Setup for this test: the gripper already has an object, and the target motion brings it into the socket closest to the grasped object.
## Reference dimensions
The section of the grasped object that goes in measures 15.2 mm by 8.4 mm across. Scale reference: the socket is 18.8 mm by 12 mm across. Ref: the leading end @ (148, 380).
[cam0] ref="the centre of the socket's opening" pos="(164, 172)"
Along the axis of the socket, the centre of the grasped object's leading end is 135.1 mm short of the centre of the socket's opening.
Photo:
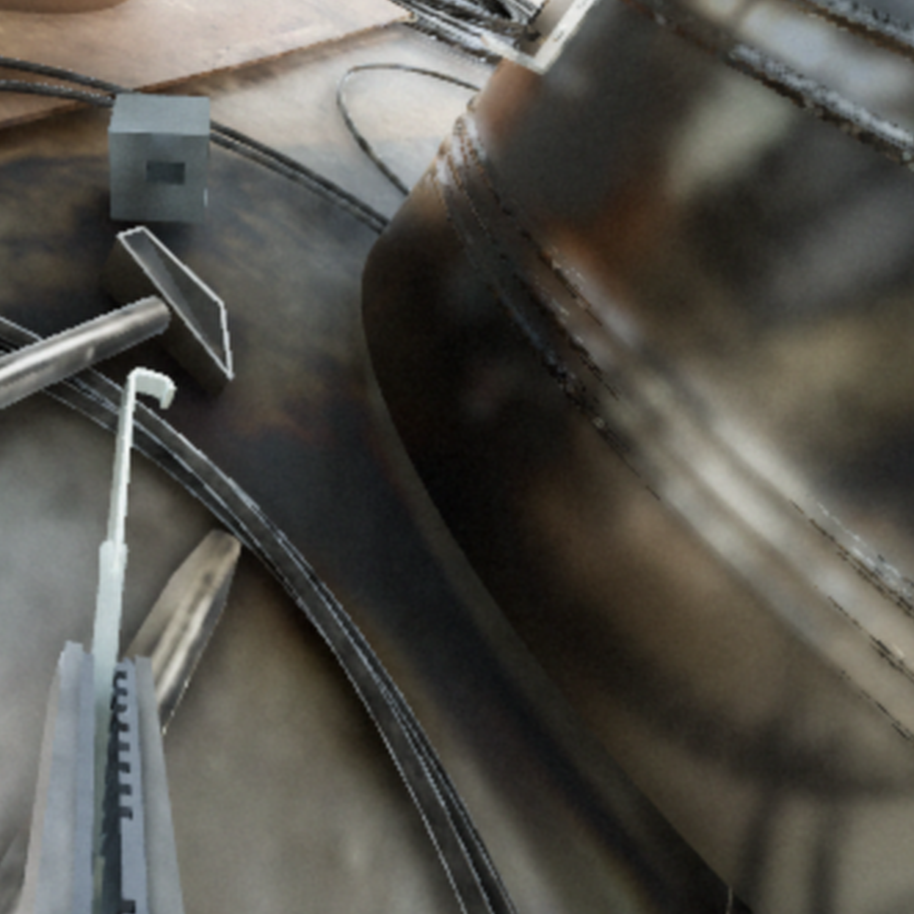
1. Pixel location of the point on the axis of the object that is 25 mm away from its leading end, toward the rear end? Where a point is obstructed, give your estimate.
(145, 438)
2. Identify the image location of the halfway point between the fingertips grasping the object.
(100, 677)
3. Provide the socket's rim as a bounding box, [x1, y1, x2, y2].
[144, 160, 185, 184]
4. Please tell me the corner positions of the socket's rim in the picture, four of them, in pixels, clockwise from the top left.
(144, 160), (185, 162), (184, 184), (144, 183)
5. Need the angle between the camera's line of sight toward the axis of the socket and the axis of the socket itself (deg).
30.0
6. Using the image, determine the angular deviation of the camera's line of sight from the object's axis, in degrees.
41.8
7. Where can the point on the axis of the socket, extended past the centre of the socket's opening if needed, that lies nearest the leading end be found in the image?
(146, 383)
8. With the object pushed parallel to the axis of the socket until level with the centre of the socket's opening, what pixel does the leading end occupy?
(166, 169)
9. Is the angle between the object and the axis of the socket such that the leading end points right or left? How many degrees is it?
1.0 deg left
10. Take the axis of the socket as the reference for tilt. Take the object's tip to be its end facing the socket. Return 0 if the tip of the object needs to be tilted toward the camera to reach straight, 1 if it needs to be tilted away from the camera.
0
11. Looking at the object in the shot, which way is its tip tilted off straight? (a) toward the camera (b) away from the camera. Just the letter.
b
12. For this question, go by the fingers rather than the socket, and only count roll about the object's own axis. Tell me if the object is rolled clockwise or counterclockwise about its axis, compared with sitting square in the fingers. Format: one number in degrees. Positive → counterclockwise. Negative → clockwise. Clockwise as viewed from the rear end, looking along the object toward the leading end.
-1.1
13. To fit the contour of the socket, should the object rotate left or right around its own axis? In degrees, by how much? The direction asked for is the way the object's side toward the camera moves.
17.7 deg left
